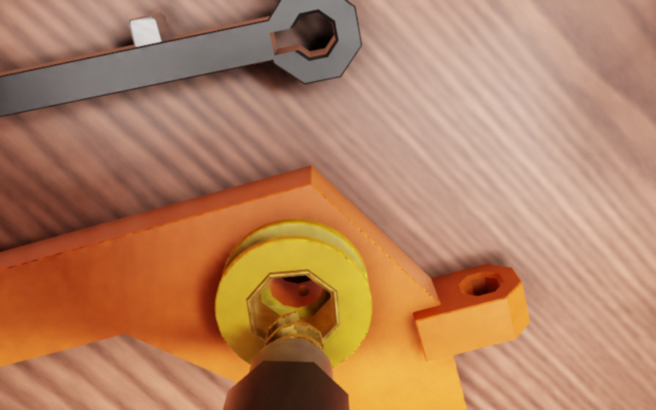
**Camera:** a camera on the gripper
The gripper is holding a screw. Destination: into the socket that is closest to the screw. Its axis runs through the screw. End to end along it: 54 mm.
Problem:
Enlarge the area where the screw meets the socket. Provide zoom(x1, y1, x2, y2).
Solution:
zoom(170, 160, 420, 410)
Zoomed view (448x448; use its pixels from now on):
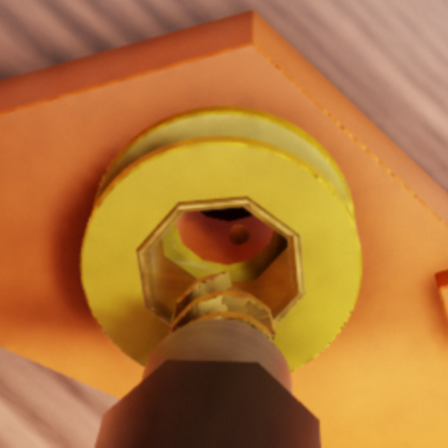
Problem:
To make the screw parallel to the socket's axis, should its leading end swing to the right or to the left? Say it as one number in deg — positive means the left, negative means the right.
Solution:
1
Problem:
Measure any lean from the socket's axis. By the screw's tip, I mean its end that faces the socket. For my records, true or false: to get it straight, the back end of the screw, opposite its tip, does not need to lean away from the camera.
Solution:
False
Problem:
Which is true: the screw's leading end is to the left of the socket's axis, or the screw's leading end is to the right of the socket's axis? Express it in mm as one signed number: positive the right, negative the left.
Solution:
0.6
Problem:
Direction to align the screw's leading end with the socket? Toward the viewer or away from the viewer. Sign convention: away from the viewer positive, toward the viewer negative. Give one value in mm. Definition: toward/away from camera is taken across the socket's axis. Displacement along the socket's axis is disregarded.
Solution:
-4.4
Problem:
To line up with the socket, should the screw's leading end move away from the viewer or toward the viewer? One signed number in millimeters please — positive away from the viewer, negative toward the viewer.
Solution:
-4.4
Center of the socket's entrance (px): x=221, y=273
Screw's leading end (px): x=223, y=314
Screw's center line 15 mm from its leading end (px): x=217, y=382
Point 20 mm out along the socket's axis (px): x=215, y=373
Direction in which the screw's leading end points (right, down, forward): [-0.01, -0.28, 0.96]
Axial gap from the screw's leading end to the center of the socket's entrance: 2.0 mm
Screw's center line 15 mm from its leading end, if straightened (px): x=219, y=391
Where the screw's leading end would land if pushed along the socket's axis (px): x=224, y=305
